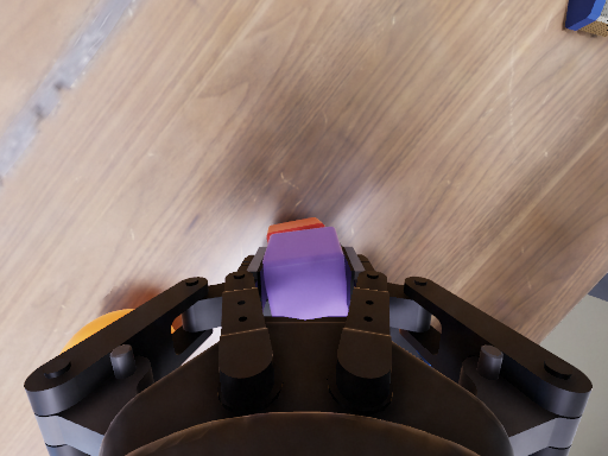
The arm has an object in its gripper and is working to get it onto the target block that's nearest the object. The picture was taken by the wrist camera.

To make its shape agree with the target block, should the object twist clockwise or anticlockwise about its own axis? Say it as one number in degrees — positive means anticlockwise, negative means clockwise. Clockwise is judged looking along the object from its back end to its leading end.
+2
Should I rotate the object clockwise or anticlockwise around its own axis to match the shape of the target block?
Anticlockwise
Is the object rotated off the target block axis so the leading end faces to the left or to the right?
Right
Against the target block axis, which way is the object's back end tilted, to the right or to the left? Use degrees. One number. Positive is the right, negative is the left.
-9
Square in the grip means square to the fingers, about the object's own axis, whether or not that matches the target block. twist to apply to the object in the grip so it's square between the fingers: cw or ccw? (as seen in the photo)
cw
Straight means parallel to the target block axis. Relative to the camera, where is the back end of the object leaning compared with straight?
Away from the camera
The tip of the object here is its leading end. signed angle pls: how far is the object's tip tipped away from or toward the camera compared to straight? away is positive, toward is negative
-10°
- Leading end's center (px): x=306, y=258
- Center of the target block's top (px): x=300, y=256
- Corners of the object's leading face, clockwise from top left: x=270, y=233, x=334, y=225, x=340, y=280, x=281, y=288
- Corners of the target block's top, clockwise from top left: x=266, y=234, x=323, y=223, x=333, y=277, x=278, y=289
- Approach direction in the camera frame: [-0.09, -0.15, 0.99]
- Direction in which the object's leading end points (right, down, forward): [0.00, -0.35, 0.94]
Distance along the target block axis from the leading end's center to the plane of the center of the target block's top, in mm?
Can't tell exactly at this size: probably 5 to 24 mm. A closer look would settle it.
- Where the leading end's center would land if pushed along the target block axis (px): x=304, y=253
